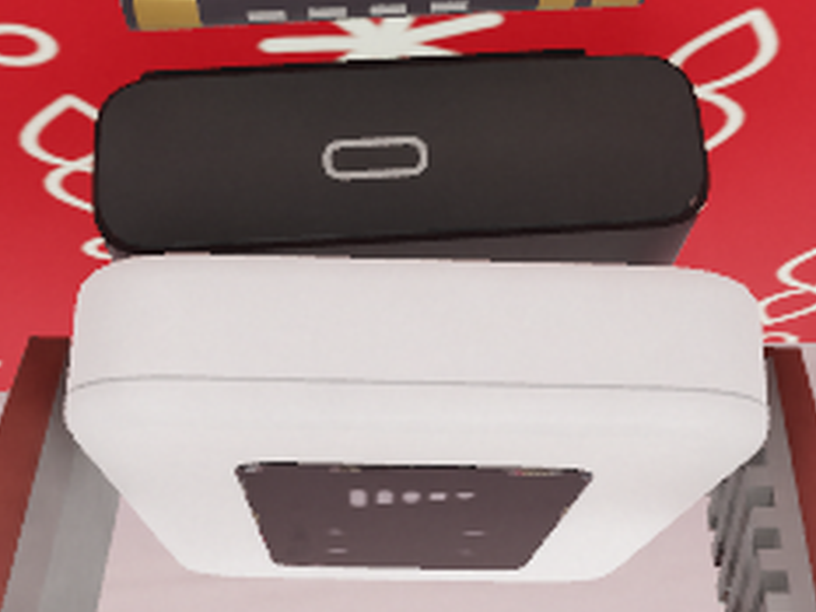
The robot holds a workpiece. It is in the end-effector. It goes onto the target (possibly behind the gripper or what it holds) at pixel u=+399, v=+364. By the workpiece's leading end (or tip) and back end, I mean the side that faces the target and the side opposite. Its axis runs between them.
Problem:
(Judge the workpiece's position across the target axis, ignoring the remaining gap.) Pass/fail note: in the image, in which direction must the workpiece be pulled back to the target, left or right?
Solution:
Left

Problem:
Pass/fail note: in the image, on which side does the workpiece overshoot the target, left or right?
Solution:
Right

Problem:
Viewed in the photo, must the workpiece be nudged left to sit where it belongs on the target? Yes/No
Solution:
Yes

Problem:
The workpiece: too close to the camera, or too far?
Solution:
Too close

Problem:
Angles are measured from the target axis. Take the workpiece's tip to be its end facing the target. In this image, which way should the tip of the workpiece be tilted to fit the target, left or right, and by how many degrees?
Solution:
Left, 4.2 degrees

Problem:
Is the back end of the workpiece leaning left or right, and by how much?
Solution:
Left, 4.2°
